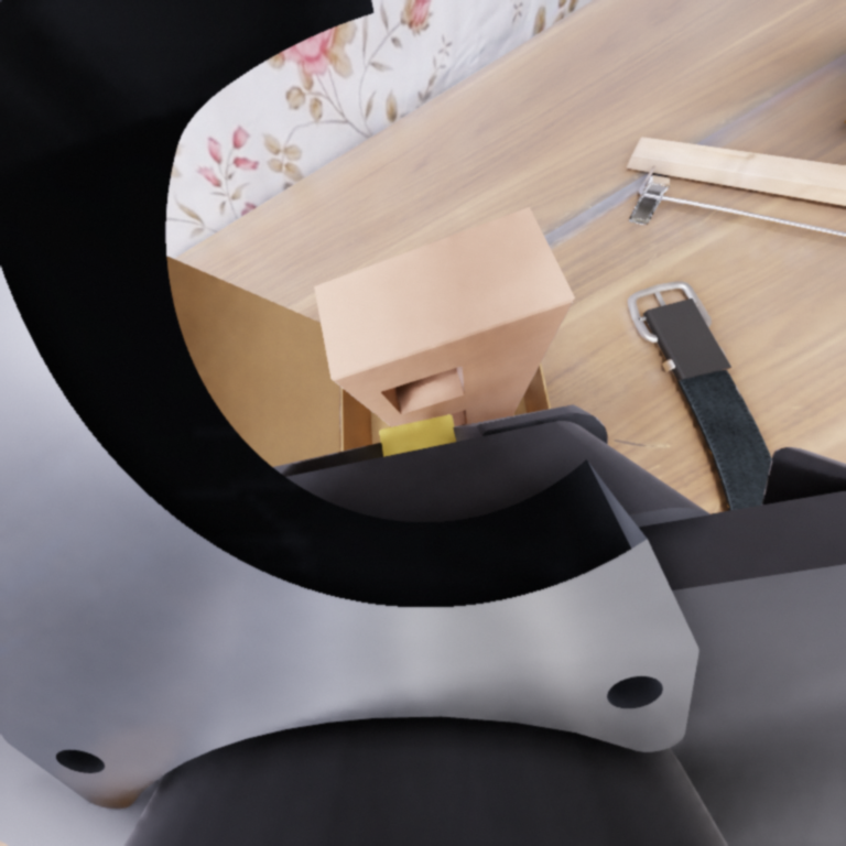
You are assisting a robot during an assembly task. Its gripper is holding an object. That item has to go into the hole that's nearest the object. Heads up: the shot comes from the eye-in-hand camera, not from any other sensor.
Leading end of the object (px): [419, 428]
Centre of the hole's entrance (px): [427, 393]
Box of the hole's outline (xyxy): [380, 365, 464, 414]
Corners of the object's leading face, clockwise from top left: [378, 429], [451, 413], [452, 427], [394, 439]
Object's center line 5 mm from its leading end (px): [421, 439]
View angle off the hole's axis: 68 deg
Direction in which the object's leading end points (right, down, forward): [-0.19, -0.96, 0.21]
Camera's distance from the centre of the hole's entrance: 12.2 cm
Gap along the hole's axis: 13 mm
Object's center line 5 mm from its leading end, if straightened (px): [422, 438]
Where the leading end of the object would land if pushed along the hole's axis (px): [412, 401]

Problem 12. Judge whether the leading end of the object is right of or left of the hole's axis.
Left

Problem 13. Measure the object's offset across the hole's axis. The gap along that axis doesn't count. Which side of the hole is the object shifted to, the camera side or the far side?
The far side, 4 mm.

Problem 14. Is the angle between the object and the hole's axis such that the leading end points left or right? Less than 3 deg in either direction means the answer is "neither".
Right

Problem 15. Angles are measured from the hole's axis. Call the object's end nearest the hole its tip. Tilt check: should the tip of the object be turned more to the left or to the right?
left

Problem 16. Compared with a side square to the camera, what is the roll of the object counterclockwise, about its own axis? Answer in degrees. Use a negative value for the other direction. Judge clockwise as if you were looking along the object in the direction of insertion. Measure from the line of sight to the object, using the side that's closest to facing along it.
5

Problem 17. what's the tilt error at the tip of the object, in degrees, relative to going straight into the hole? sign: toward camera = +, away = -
+4°

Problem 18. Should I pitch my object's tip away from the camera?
Yes.
